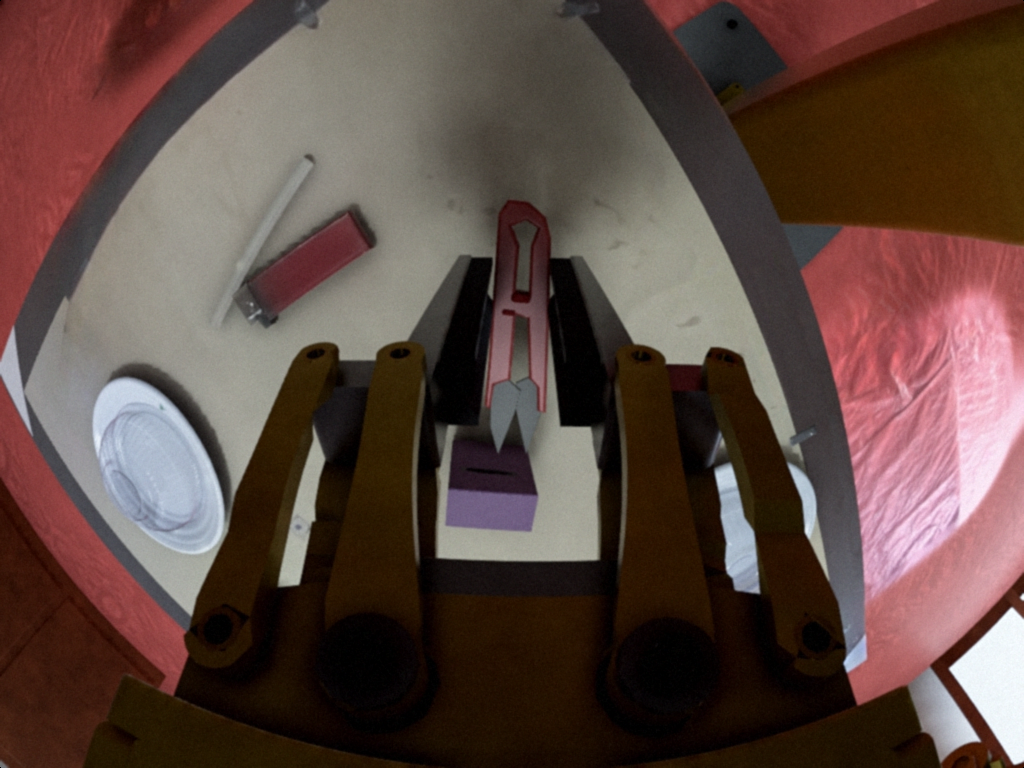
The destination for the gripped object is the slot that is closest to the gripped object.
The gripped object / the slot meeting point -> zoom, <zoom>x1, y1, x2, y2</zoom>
<zoom>350, 250, 630, 530</zoom>
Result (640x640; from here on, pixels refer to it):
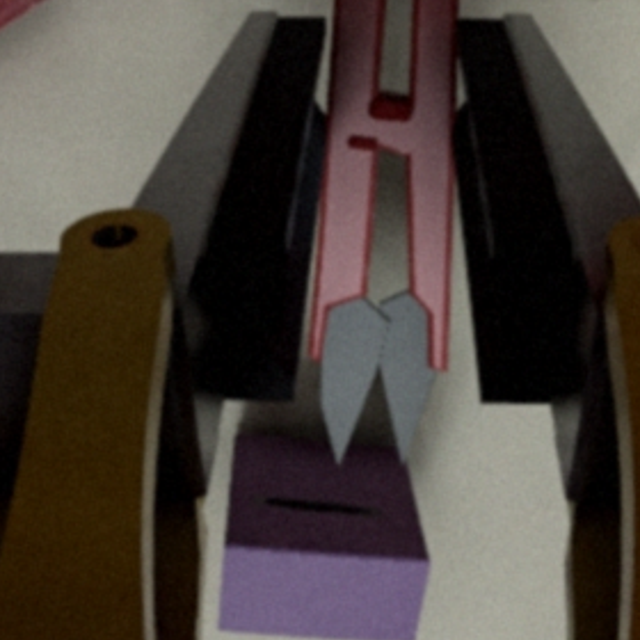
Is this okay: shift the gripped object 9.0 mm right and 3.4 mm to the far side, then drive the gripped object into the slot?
Not yet. That move goes the wrong way. Swing the gripped object's tail end 4.3° right and 8.7° to the far side, pivoting on its leading end. Shift the gripped object 9.0 mm left and 3.4 mm to the far side. Then push it straight in.
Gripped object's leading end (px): (370, 466)
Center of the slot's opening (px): (317, 506)
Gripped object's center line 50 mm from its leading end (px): (385, 220)
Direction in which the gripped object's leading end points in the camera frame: [-0.05, 0.89, 0.46]
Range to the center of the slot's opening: 20.0 cm
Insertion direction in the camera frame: [-0.13, 0.94, 0.32]
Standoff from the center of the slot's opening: 12.5 mm
